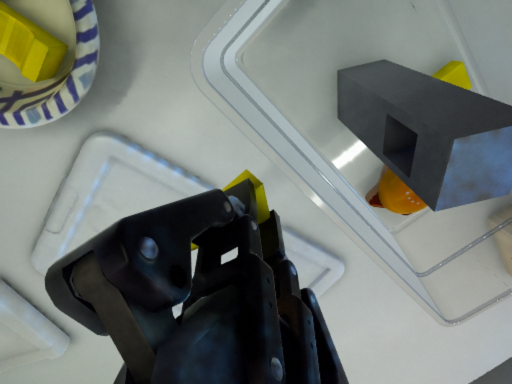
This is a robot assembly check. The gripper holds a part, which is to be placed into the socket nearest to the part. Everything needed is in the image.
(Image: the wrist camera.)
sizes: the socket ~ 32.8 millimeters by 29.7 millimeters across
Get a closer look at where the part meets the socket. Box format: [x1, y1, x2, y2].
[180, 10, 460, 290]
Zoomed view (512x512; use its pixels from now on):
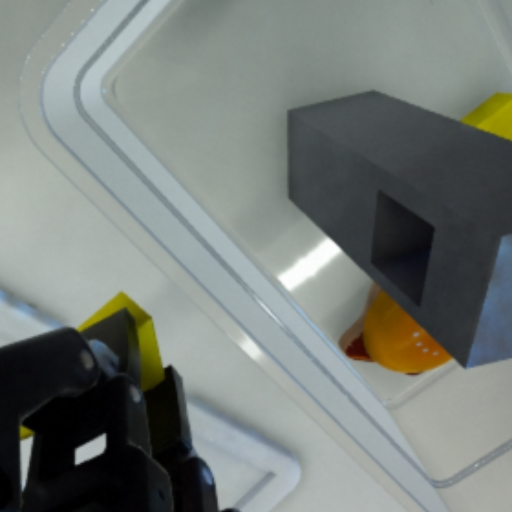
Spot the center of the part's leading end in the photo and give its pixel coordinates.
[144, 334]
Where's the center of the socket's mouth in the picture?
[398, 247]
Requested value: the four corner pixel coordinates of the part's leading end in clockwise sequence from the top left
[122, 290], [152, 316], [167, 383], [137, 350]
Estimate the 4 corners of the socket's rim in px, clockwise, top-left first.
[378, 188], [435, 227], [420, 308], [370, 262]
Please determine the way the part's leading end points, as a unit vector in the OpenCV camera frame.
[0.91, -0.34, 0.23]
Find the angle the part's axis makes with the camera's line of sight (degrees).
76
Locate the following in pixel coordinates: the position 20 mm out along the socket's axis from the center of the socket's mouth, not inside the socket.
[341, 260]
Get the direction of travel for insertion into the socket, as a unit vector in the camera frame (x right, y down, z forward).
[0.97, -0.23, 0.00]
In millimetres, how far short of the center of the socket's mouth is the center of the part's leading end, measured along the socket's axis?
91 mm
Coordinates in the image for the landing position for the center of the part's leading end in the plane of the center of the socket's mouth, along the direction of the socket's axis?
[400, 275]
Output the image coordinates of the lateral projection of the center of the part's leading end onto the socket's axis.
[137, 307]
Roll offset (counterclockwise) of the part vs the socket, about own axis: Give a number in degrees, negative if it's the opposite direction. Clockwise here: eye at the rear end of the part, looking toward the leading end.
+10
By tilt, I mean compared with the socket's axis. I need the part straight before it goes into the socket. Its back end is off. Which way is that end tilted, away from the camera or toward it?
Toward the camera.
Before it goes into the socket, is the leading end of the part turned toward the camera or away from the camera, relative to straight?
away
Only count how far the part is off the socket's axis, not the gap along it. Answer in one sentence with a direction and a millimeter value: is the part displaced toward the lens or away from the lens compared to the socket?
It is displaced 3 mm away from the lens.
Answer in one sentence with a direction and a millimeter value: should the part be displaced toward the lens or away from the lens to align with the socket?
It should be displaced 3 mm toward the lens.
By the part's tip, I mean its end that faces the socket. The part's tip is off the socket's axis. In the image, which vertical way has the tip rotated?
Up
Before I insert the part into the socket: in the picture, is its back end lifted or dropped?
Dropped
